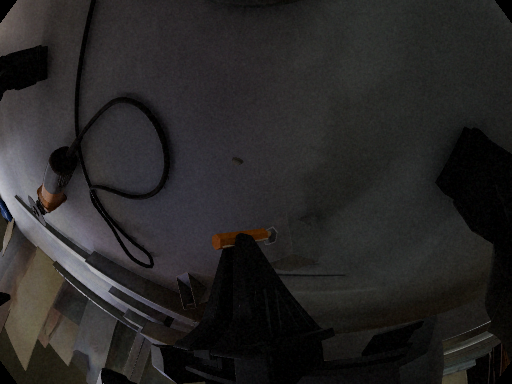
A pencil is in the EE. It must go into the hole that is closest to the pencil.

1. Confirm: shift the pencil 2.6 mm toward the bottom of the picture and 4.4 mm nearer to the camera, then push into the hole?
No. That move goes the wrong way. Swing the pencil's back end 20 degrees toward the top of the picture and 9 degrees further from the camera, pivoting on its leading end. Move the pencil 2.6 mm toward the bottom of the picture and 4.4 mm further from the camera. Then push it straight in.
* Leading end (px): [272, 233]
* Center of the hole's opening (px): [270, 236]
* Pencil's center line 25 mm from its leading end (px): [248, 237]
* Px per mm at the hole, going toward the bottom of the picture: 1.3
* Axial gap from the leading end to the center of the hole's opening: 3.9 mm
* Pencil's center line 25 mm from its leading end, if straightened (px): [248, 223]
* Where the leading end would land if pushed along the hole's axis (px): [275, 234]
